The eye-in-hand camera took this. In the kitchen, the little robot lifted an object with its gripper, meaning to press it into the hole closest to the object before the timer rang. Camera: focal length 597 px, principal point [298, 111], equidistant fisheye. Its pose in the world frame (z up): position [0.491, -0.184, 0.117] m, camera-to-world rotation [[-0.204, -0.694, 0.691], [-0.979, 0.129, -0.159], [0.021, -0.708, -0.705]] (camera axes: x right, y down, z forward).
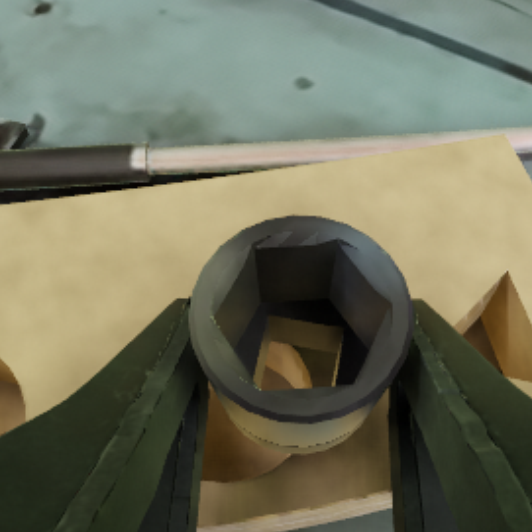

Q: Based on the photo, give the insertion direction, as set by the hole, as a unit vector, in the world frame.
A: [0.00, 0.00, -1.00]

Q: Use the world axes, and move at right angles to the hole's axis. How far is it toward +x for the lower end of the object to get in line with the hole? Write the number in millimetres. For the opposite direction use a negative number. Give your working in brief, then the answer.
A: Move to the right ≈ -14.0 mm, along [-0.07, -1.00, 0.00]
Move further from the camera ≈ -0.6 mm, along [1.00, -0.07, 0.00]
x: -14.0 × -0.07 + -0.6 × 1.0 = 0.4 mm
Answer: +0.4

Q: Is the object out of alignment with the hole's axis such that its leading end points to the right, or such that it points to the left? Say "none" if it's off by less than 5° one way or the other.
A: none

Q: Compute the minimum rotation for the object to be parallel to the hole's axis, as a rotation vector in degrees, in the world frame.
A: [2, 6, 0]

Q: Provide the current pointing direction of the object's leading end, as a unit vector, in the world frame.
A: [0.11, -0.03, -0.99]

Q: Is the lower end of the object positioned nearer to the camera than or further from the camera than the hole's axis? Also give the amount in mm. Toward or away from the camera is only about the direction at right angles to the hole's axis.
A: Further, 0.6 mm

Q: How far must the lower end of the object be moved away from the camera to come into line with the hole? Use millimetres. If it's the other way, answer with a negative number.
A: -0.6

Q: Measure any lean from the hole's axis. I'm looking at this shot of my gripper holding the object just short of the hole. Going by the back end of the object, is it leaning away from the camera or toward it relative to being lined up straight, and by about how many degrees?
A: Toward the camera, 6°

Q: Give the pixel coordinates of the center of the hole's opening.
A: [223, 396]

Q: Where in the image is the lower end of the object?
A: [297, 379]

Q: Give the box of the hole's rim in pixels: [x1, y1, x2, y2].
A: [134, 317, 313, 483]

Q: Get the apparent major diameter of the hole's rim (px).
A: 179 px

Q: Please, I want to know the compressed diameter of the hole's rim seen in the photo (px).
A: 164 px

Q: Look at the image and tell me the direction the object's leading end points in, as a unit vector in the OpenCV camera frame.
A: [-0.01, 0.63, 0.78]

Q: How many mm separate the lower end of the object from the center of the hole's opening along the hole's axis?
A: 4.3 mm

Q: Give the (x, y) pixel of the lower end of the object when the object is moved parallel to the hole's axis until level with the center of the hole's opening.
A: [297, 386]

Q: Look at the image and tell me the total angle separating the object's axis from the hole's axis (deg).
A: 6°
